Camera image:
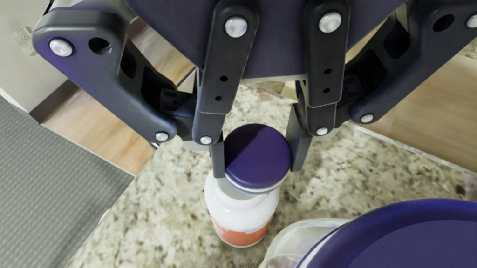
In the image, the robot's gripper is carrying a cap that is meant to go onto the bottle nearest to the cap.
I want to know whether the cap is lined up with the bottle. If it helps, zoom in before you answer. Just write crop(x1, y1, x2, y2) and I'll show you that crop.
crop(190, 100, 320, 230)
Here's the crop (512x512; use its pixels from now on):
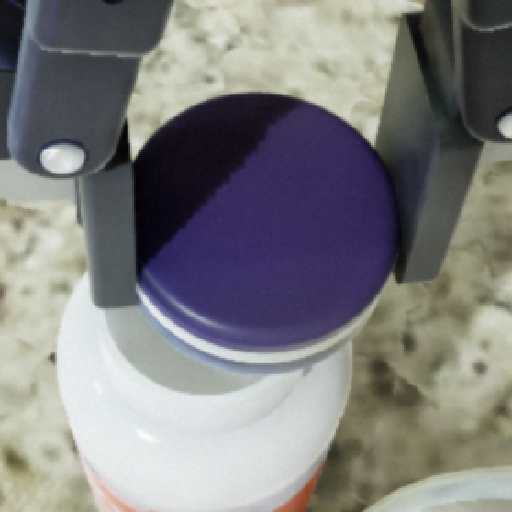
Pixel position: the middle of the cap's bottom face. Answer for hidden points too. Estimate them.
(254, 249)
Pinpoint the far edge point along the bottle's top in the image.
(212, 196)
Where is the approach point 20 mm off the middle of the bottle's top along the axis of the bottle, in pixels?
(206, 238)
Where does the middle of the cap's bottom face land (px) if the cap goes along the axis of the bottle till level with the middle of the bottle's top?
(253, 258)
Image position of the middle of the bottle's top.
(205, 295)
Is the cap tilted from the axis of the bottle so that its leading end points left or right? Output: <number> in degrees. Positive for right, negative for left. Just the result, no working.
-1.4
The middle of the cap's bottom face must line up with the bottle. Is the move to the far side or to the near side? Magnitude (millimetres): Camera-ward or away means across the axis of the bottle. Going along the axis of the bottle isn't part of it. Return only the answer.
Near side, 6.7 mm
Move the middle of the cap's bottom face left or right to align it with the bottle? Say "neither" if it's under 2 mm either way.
Left
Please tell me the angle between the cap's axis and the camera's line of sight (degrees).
24.9 deg
